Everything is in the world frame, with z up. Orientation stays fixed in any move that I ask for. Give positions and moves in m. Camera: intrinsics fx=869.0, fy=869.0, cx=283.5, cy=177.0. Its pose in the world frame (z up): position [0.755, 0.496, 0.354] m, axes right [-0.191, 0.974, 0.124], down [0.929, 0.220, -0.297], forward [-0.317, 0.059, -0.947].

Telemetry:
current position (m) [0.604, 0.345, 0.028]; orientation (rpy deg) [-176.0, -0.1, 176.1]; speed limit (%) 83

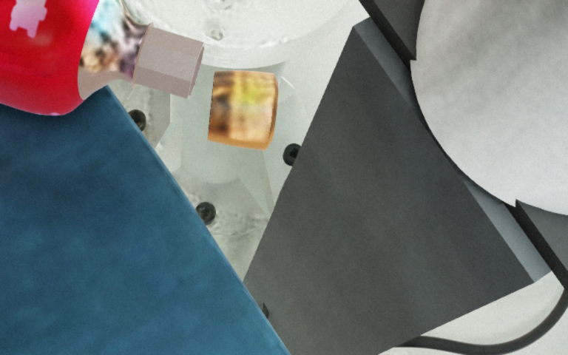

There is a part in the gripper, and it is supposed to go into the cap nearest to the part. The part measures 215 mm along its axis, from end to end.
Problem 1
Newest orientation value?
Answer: [-176.0, -0.1, 176.1]
